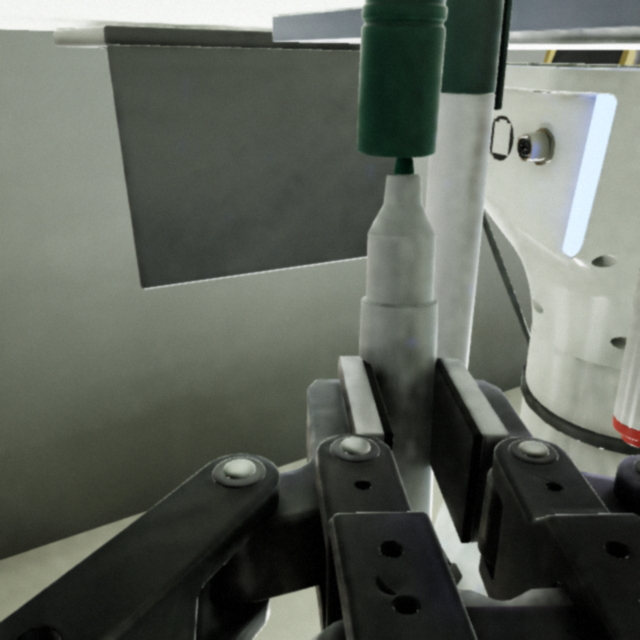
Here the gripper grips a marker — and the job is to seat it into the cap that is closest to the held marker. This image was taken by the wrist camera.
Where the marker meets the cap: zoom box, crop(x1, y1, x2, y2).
crop(320, 110, 470, 260)
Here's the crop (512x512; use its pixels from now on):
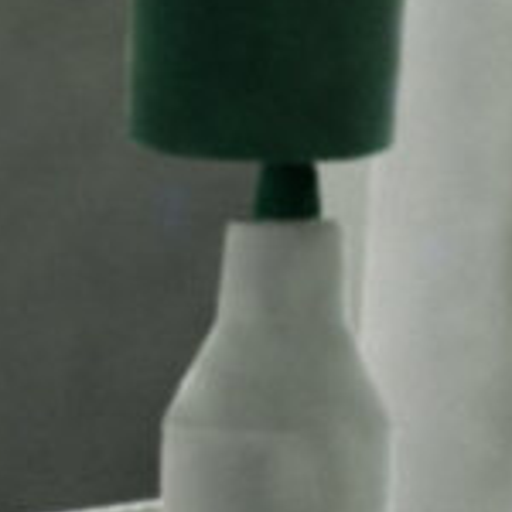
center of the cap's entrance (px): [258, 143]
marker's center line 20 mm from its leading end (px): [278, 485]
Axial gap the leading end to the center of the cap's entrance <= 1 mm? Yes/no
yes
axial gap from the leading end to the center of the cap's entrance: 0.5 mm
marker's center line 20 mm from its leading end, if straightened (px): [273, 476]
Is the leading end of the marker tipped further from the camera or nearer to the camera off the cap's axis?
further
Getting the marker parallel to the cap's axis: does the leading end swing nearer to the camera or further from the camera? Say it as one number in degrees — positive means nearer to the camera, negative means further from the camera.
+8
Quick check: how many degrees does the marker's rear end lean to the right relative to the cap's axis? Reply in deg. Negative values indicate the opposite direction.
+1
